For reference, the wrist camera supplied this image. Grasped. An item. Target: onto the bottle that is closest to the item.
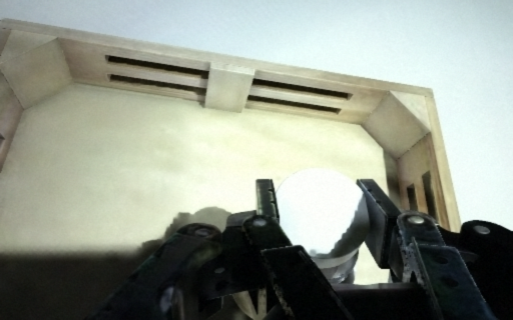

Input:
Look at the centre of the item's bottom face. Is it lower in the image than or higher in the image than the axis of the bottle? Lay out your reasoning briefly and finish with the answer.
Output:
Leading end at [317, 220], bottle at [322, 242]
Gap along the axis ≈ 8.4 mm
Pushed straight on, it lands at [310, 226]
Its miss has a component of 15.0 px up in the image
Scale that way ≈ 2.24 px/mm
Offset = 15.0 / 2.24 = 6.7 mm
Answer: Higher
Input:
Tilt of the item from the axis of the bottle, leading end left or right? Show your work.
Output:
Leading end at [317, 220]
10 mm back along its center line: [321, 211]
If it were straight, that would be at [325, 213]
The difference has a component of 4.1 px left
At about 2.38 px/mm, that's 4.1 / 2.38 = 1.7 mm
Its tail end leans asin(1.7 / 10) = 10° that way, so its leading end points right
Answer: Right
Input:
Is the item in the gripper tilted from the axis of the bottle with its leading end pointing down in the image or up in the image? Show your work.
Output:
Leading end at [317, 220]
10 mm back along its center line: [321, 211]
If it were straight, that would be at [325, 213]
The difference has a component of 1.9 px up in the image
At about 2.39 px/mm, that's 1.9 / 2.39 = 0.8 mm
Its tail end leans asin(0.8 / 10) = 5° that way, so its leading end points down in the image
Answer: Down
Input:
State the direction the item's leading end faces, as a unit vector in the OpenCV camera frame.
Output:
[-0.02, 0.52, 0.86]
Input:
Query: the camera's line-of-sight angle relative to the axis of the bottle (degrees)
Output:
25 degrees
